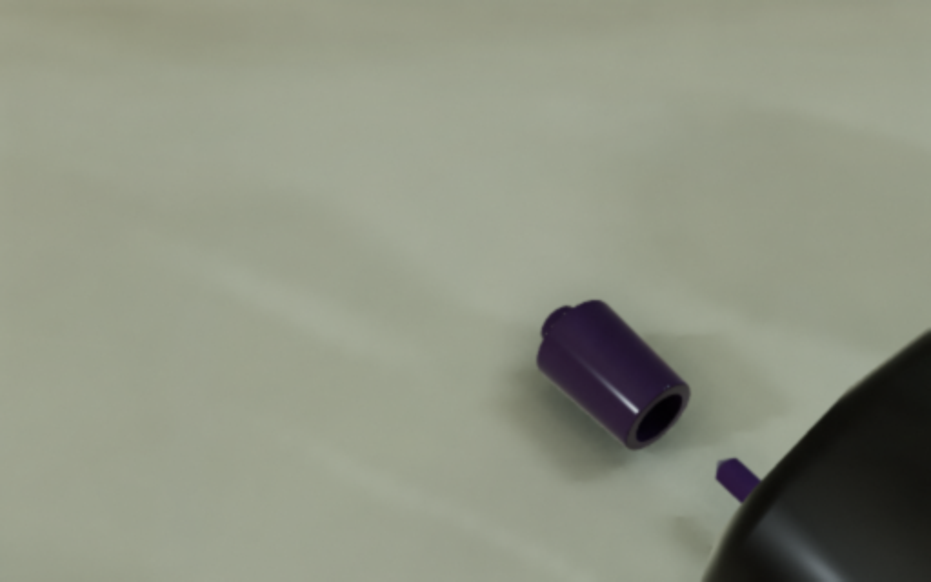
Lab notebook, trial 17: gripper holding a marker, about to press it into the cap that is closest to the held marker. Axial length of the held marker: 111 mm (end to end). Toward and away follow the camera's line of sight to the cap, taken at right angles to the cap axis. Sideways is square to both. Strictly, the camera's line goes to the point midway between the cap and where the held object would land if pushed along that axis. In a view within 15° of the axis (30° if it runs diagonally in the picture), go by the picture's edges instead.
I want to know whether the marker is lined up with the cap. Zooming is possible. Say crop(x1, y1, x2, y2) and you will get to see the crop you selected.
crop(560, 360, 750, 550)
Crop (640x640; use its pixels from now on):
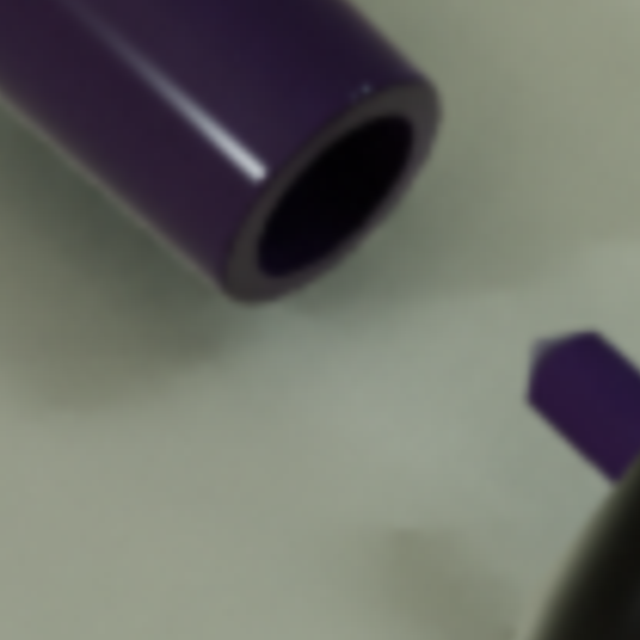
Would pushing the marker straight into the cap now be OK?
Yes. It's lined up and straight, so guide it straight in.
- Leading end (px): (532, 340)
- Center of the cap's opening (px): (335, 196)
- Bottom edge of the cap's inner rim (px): (262, 272)
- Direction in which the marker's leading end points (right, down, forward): [-0.54, -0.56, 0.63]
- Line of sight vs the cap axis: 68.3°
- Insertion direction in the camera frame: [-0.56, -0.56, 0.61]
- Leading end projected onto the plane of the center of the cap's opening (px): (349, 172)
